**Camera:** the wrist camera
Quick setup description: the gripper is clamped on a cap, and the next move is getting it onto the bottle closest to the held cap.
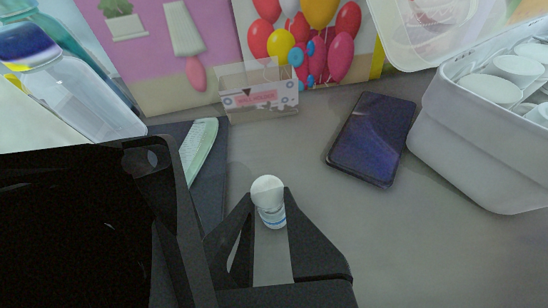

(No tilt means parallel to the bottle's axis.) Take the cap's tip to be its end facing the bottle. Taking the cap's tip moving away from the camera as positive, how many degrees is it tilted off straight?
8°

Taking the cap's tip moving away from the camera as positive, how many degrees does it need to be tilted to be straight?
-8°
